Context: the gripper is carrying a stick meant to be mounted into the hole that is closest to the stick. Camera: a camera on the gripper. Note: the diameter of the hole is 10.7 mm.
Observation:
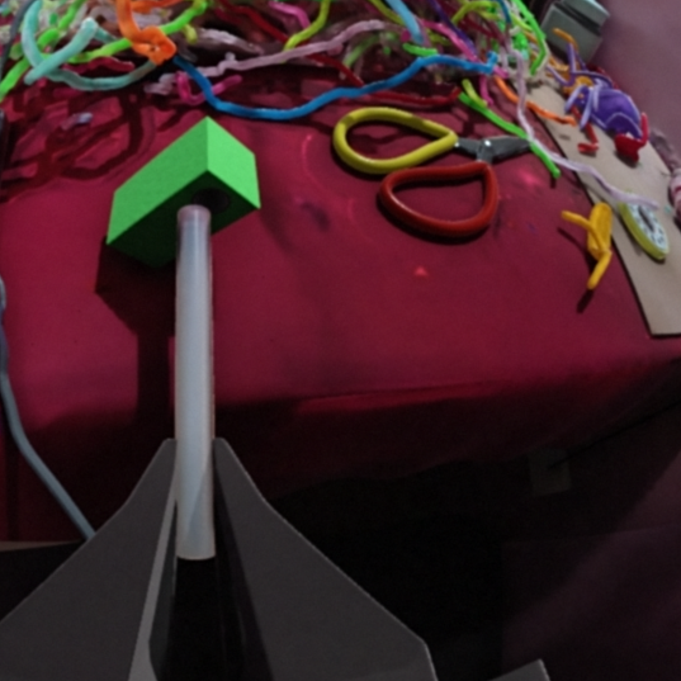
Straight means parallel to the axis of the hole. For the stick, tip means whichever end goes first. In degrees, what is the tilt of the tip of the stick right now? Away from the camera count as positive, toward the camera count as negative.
-6.7°

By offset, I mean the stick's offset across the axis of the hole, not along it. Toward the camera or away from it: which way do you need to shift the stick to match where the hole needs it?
Toward

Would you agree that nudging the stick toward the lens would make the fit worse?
No

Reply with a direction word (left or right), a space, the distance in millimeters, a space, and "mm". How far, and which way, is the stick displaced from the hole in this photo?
left 5 mm
